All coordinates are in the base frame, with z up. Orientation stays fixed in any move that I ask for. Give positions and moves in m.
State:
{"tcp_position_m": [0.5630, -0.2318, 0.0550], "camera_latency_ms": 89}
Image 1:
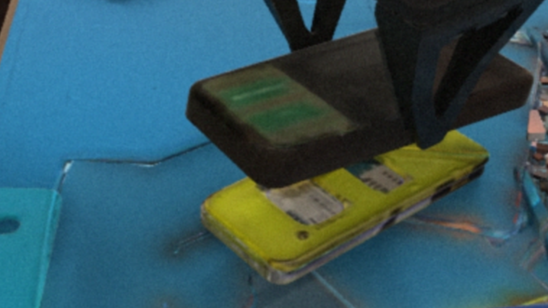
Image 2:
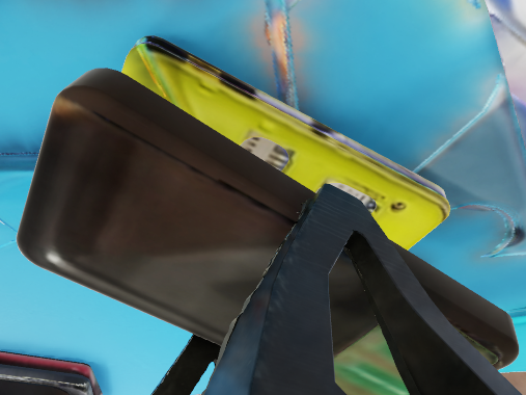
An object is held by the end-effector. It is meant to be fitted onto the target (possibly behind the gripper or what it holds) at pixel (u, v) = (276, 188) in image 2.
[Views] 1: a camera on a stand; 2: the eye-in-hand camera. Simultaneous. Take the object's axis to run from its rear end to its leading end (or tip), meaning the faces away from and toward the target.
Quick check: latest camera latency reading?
89 ms

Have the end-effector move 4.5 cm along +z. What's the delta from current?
[0.0000, 0.0000, 0.0450]
